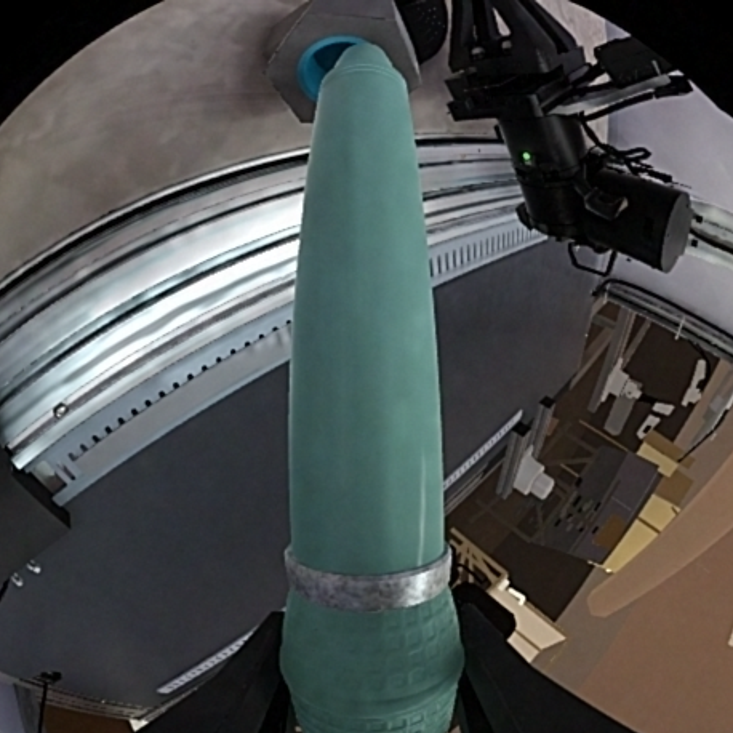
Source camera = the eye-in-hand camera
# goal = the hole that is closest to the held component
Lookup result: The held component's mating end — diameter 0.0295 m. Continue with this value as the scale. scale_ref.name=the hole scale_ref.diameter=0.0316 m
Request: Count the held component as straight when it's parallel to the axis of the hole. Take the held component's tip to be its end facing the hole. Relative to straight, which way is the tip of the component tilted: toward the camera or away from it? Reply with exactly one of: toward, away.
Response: toward
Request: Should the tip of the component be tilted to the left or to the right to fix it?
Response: The tip should be tilted to the right.
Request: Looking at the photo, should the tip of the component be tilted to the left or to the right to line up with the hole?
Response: To the right.
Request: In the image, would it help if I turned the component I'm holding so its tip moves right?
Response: Yes
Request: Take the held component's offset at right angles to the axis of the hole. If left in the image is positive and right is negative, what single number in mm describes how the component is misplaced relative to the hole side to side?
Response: -7.4 mm
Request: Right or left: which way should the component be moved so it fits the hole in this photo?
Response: left
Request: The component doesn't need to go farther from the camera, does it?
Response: Yes, it does.
